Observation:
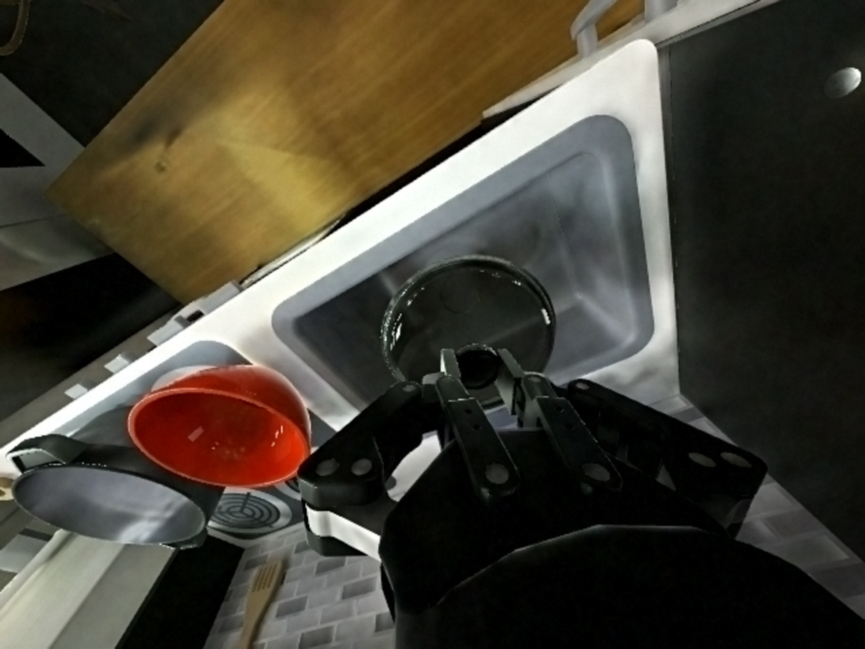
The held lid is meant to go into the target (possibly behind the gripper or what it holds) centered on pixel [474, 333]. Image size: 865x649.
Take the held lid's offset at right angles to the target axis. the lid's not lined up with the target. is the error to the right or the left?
to the left
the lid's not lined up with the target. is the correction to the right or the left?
to the right
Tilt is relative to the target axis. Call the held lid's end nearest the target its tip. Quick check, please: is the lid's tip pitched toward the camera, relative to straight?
No
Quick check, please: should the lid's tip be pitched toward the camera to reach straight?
Yes
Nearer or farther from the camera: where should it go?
farther
